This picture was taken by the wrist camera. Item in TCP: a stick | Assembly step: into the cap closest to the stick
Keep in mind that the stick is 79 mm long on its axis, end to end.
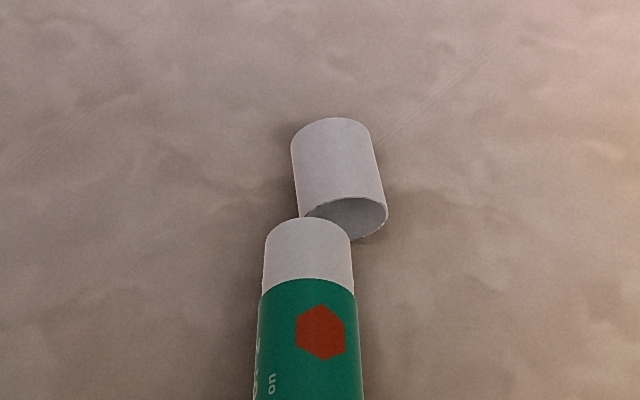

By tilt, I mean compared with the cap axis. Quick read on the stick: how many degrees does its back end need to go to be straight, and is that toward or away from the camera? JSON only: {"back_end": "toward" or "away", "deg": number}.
{"back_end": "away", "deg": 12}

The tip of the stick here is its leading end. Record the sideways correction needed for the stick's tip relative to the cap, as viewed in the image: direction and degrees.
Left, 6°

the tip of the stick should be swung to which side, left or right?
left

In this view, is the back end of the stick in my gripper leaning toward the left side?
Yes

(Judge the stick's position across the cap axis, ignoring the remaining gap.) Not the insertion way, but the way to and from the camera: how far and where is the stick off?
2.5 mm too close to the camera

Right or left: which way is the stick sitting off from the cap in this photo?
left
